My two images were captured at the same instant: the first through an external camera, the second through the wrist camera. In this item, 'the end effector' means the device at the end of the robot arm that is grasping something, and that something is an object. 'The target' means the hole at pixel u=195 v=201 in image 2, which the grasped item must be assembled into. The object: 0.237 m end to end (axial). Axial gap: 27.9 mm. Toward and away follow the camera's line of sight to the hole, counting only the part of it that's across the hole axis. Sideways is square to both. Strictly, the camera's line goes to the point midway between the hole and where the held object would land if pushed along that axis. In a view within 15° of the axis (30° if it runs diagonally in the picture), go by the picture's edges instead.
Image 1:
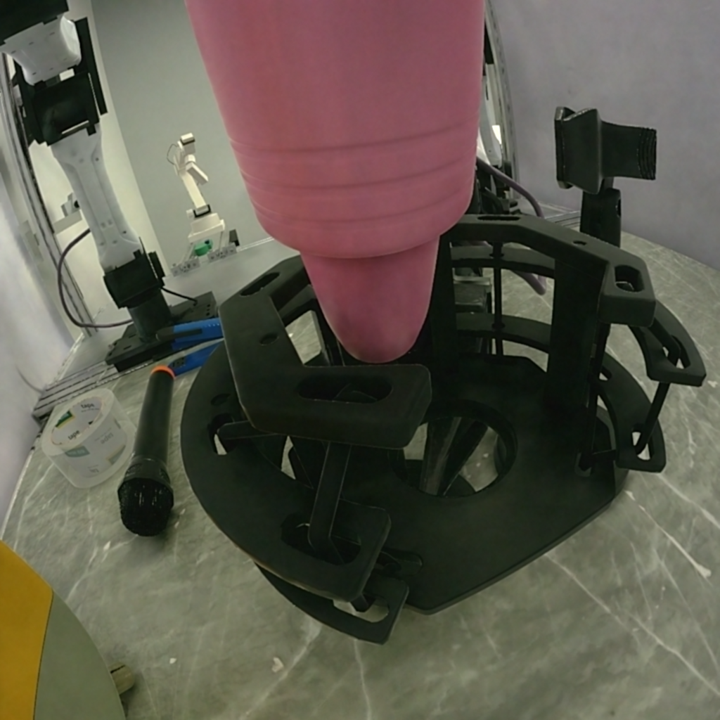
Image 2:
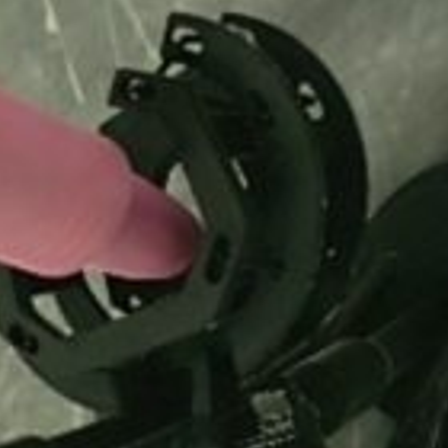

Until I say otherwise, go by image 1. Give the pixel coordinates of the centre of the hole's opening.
(451, 440)
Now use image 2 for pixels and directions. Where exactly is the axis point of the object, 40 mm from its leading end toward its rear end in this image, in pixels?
(61, 201)
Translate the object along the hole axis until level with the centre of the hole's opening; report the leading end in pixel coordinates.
(237, 229)
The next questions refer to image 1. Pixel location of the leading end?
(379, 334)
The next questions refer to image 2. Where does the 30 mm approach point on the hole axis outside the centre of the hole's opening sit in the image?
(127, 214)
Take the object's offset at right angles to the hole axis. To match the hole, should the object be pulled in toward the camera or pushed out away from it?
Pushed out
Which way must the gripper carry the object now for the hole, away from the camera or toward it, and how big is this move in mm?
Away from the camera, 11.9 mm.
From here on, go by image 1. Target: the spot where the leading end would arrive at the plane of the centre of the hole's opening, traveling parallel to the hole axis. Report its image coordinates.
(396, 423)
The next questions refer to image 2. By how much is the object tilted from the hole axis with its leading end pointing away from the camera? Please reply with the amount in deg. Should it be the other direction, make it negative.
-2
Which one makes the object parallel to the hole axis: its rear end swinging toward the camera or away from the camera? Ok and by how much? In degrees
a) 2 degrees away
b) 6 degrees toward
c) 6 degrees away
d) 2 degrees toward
d
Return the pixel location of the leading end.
(176, 245)
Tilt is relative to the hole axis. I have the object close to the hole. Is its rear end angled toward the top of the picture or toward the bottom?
Top
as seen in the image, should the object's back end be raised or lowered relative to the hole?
it should be lowered.
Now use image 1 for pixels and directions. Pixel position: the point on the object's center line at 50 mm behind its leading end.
(350, 99)
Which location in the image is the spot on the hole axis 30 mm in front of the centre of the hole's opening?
(445, 337)
